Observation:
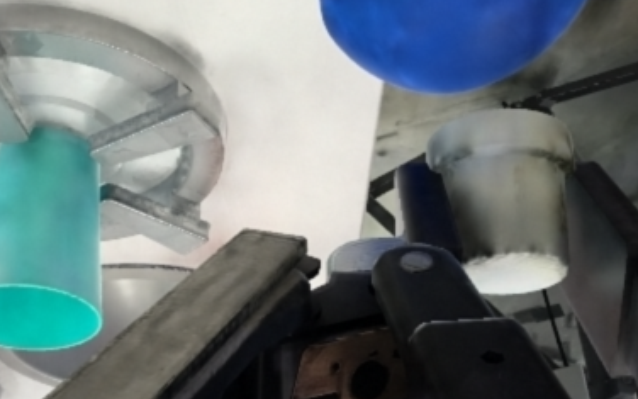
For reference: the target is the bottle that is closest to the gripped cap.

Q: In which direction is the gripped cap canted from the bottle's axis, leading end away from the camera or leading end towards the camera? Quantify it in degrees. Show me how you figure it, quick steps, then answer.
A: If it were straight, the gripped cap would be seen about 55° from end-on
It's seen about 61° from end-on
Its tail end leans 61 - 55 = 6° away from the camera, so its leading end points towards the camera
Answer: 6° towards
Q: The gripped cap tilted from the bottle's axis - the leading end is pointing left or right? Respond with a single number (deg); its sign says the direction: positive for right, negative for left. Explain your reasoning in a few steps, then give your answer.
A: Leading end at (497, 144)
20 mm back along its center line: (507, 248)
If it were straight, that would be at (517, 241)
The difference has a component of 11.6 px left
At about 6.12 px/mm, that's 11.6 / 6.12 = 1.9 mm
Its tail end leans asin(1.9 / 20) = 5° that way, so its leading end points right
Answer: 5
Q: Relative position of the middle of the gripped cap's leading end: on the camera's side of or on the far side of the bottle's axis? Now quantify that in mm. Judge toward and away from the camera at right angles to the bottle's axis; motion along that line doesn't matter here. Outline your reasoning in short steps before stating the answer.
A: Leading end at (497, 144), bottle at (482, 59)
Gap along the axis ≈ 15.9 mm
Pushed straight on, it lands at (483, 76)
Its miss has a component of 16.9 px away from the camera
Scale that way ≈ 3.48 px/mm
Offset = 16.9 / 3.48 = 4.9 mm
Answer: 4.9 mm to the far side
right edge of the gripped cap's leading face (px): (571, 135)
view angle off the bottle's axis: 50°
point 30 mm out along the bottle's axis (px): (511, 195)
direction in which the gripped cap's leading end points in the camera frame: [0.01, -0.89, 0.45]
